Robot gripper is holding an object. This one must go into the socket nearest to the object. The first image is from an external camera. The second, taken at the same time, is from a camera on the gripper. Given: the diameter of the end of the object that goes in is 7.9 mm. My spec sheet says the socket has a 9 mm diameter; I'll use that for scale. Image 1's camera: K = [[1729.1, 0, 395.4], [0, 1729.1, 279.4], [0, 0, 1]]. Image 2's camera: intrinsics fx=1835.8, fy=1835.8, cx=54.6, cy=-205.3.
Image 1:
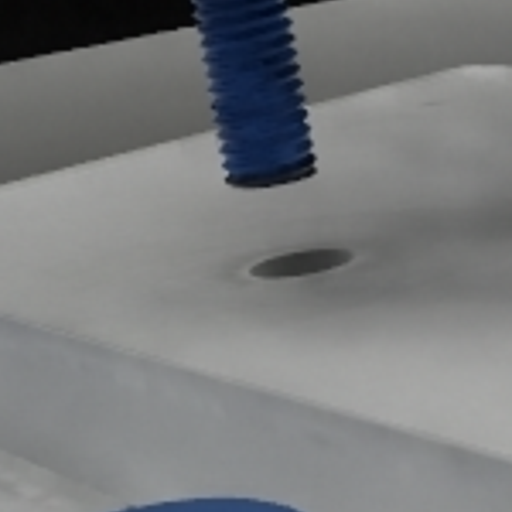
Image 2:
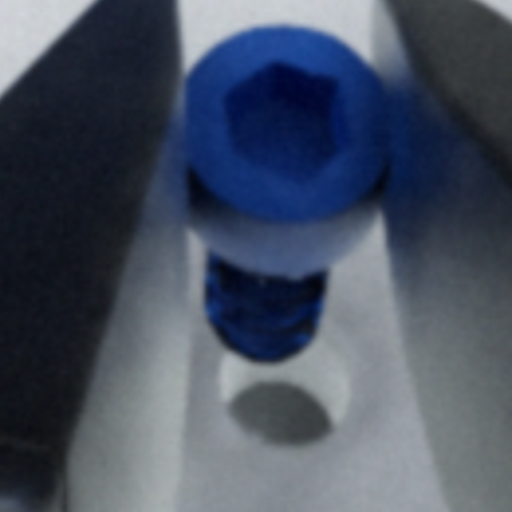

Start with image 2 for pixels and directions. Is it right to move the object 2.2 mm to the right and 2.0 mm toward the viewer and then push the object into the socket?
Yes. It's already straight, so go ahead.
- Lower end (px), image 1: (272, 178)
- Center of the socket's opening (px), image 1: (301, 262)
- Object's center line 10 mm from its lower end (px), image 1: (250, 60)
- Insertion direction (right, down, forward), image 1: [0.15, 0.96, 0.25]
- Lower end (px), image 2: (262, 306)
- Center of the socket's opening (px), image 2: (285, 380)
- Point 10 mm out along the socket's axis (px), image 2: (293, 329)
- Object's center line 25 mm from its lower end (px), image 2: (282, 141)
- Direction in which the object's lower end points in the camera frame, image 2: [0.05, 0.60, 0.80]
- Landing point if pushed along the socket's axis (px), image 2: (258, 347)
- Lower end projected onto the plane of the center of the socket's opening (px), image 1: (287, 271)
